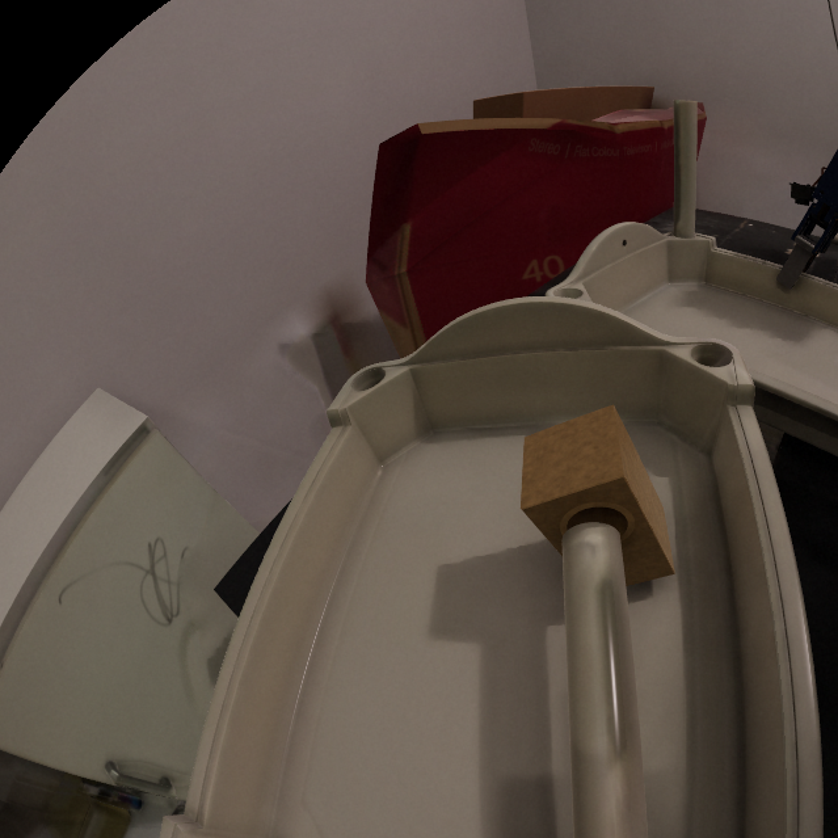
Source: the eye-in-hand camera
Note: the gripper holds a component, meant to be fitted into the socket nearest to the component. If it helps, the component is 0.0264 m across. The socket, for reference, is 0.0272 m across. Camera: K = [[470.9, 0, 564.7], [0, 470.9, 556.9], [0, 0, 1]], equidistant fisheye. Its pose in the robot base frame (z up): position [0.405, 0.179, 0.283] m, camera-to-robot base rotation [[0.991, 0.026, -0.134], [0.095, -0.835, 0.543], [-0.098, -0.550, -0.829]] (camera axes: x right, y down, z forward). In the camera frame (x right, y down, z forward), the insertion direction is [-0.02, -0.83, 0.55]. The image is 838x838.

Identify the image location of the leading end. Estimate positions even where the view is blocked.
(591, 538)
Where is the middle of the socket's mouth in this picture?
(597, 526)
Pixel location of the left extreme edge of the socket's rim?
(567, 528)
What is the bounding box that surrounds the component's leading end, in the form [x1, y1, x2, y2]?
[562, 521, 620, 554]
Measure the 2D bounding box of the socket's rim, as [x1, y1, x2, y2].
[566, 506, 627, 544]
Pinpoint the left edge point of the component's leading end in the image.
(562, 541)
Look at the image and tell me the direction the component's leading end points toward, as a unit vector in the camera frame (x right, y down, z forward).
[-0.04, -0.85, 0.53]
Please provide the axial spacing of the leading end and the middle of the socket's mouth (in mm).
2.2
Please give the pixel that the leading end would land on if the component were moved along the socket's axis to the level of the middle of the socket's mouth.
(590, 534)
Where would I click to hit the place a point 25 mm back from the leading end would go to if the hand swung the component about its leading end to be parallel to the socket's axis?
(594, 586)
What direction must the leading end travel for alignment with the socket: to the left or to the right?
right
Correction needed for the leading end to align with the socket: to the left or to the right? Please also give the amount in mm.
3.2 mm right
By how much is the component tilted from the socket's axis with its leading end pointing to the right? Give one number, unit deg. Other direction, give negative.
-1
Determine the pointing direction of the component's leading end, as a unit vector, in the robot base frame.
[-0.13, 0.99, 0.04]
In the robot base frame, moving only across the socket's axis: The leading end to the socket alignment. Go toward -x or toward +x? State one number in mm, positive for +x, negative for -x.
3.3
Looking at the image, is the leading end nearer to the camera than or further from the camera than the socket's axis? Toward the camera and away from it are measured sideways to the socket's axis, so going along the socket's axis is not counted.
further
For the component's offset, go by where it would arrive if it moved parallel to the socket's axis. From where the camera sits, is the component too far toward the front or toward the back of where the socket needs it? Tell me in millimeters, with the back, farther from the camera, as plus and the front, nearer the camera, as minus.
+6.0 mm
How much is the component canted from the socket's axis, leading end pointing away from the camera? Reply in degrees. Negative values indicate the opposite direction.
-2
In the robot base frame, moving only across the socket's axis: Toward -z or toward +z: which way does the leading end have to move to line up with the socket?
+z
